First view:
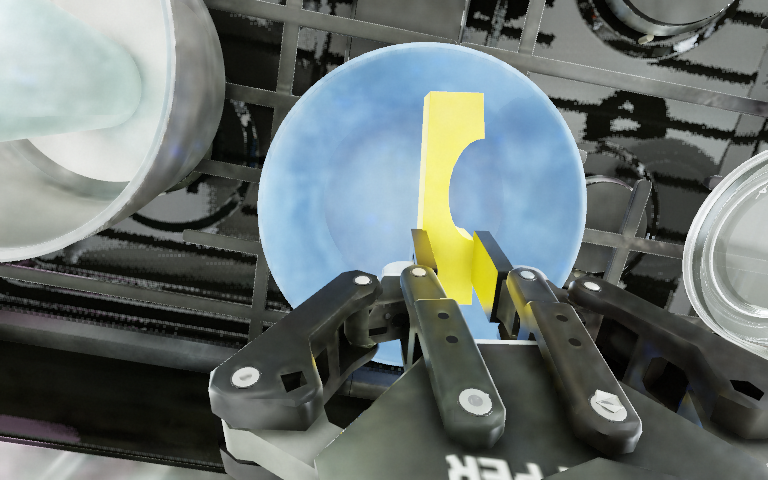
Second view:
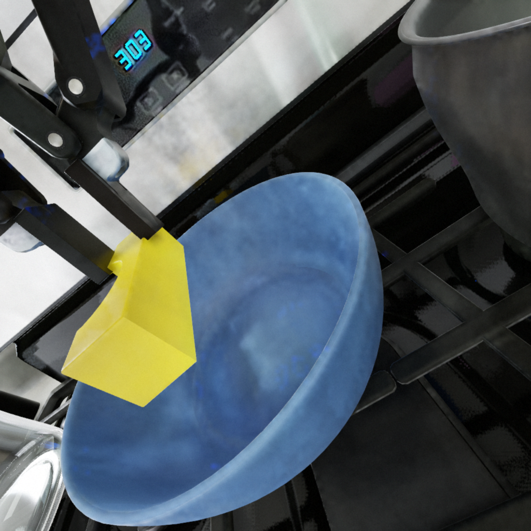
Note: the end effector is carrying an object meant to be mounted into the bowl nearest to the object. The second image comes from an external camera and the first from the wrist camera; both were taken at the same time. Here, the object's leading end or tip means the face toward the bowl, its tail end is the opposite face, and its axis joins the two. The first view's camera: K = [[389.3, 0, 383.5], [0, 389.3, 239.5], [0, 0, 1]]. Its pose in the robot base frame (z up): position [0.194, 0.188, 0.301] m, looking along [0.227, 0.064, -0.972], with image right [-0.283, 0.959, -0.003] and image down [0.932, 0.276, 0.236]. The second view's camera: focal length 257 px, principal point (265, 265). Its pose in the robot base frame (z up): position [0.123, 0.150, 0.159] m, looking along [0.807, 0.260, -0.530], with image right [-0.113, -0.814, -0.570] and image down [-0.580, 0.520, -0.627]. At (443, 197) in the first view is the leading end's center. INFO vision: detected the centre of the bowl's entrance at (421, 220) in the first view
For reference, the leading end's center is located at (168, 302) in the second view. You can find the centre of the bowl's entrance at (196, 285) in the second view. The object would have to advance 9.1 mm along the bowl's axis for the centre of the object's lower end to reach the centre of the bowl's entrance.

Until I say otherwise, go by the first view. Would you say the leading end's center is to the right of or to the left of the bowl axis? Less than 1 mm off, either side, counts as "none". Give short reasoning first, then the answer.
Leading end at (443, 197), bowl at (421, 220)
Gap along the axis ≈ 9.1 mm
Pushed straight in, it lands at (440, 194)
Its miss has a component of 18.4 px to the right
Scale that way ≈ 1.97 px/mm
Offset = 18.4 / 1.97 = 9.3 mm
Final answer: right

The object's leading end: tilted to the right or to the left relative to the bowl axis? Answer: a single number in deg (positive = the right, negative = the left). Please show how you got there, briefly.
Leading end at (443, 197)
20 mm back along its center line: (450, 203)
If it were straight, that would be at (450, 202)
The difference has a component of 0.4 px to the right
At about 2.32 px/mm, that's 0.4 / 2.32 = 0.2 mm
Its tail end leans asin(0.2 / 20) = 1° that way, so its leading end points to the left
Final answer: -1

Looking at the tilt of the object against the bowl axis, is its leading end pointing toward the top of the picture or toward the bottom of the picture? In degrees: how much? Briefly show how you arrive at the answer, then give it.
Leading end at (443, 197)
20 mm back along its center line: (450, 203)
If it were straight, that would be at (450, 202)
The difference has a component of 0.1 px toward the bottom of the picture
At about 2.3 px/mm, that's 0.1 / 2.3 = 0.0 mm
Its tail end leans asin(0.0 / 20) = 0° that way
Final answer: 0 degrees

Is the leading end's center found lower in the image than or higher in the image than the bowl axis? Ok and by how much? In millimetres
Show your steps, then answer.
Leading end at (443, 197), bowl at (421, 220)
Gap along the axis ≈ 9.1 mm
Pushed straight in, it lands at (440, 194)
Its miss has a component of 25.9 px toward the top of the picture
Scale that way ≈ 1.95 px/mm
Offset = 25.9 / 1.95 = 13.3 mm
Final answer: higher, 13.3 mm
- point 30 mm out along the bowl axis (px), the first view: (427, 233)
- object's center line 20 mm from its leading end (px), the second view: (129, 274)
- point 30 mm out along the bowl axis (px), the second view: (147, 245)
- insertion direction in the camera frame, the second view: [0.57, 0.63, 0.53]
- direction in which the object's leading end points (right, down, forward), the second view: [0.58, 0.62, 0.53]
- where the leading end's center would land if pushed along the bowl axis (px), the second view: (184, 313)
